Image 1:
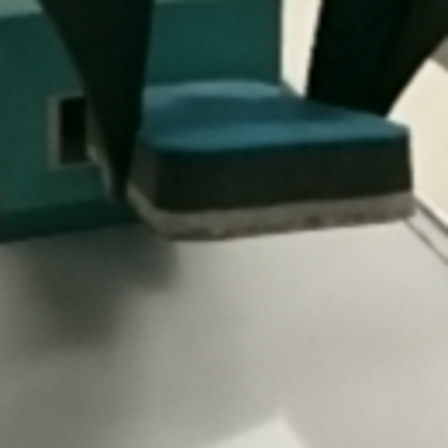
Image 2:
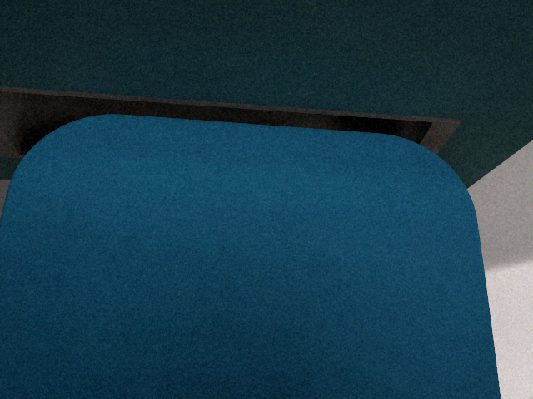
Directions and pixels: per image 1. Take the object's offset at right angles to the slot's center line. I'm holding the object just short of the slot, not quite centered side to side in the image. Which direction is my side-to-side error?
Rightward.

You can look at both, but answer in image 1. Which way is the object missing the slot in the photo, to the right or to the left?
It's missing it to the right.

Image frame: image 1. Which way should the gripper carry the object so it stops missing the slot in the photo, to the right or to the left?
It should carry it to the left.

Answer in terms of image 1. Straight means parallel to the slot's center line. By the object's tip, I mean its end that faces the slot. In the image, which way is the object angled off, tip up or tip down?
Tip down

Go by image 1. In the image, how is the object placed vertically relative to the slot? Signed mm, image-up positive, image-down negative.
+2.2 mm
